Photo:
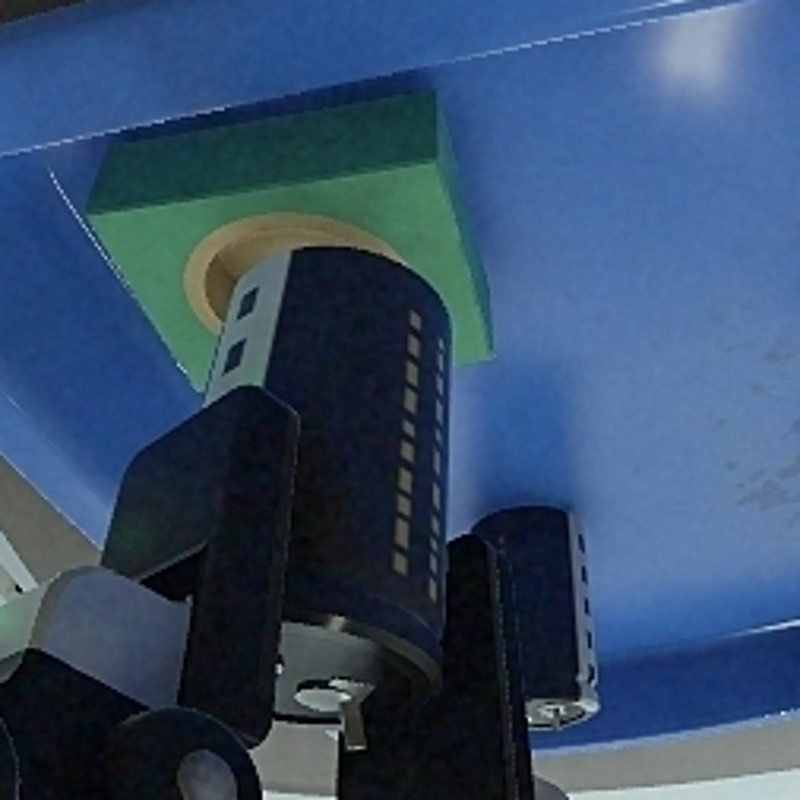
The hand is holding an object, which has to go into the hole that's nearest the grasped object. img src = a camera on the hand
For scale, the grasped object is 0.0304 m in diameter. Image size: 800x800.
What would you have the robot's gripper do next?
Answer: Swing the object's rear end 3° right and 6° away from the camera, pivoting on its leading end. Move the object 6 mm left and 16 mm away from the camera. Then push it straight in.
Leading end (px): (339, 325)
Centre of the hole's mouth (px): (300, 296)
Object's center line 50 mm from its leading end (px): (291, 665)
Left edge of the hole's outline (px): (203, 285)
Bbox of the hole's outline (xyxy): [204, 228, 398, 355]
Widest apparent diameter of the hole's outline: 196 px
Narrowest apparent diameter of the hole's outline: 125 px
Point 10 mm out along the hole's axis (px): (294, 345)
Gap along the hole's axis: 18 mm
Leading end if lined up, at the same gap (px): (289, 388)
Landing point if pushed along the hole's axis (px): (347, 230)
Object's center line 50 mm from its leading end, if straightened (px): (311, 683)
